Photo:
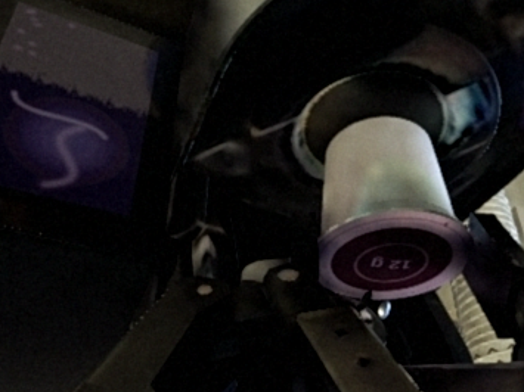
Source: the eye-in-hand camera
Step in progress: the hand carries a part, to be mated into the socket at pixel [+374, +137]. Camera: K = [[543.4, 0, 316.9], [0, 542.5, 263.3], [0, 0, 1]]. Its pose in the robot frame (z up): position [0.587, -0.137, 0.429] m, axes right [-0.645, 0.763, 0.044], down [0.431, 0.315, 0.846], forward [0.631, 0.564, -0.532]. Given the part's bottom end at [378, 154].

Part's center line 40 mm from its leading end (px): [390, 250]
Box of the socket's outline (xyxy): [295, 72, 454, 188]
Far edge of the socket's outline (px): [381, 187]
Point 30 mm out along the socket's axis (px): [384, 206]
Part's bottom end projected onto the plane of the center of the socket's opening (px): [377, 148]
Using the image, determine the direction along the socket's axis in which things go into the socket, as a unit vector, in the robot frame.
[0.00, 0.00, -1.00]
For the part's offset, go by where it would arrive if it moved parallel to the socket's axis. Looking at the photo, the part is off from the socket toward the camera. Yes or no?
No
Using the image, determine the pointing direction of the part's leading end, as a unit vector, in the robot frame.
[-0.01, 0.00, -1.00]
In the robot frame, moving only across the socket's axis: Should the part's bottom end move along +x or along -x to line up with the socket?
-x
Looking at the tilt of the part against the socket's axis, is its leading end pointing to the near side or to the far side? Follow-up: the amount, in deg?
Near side, 0.4°
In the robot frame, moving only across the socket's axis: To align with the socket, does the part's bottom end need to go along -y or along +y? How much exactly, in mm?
-y, 4.8 mm
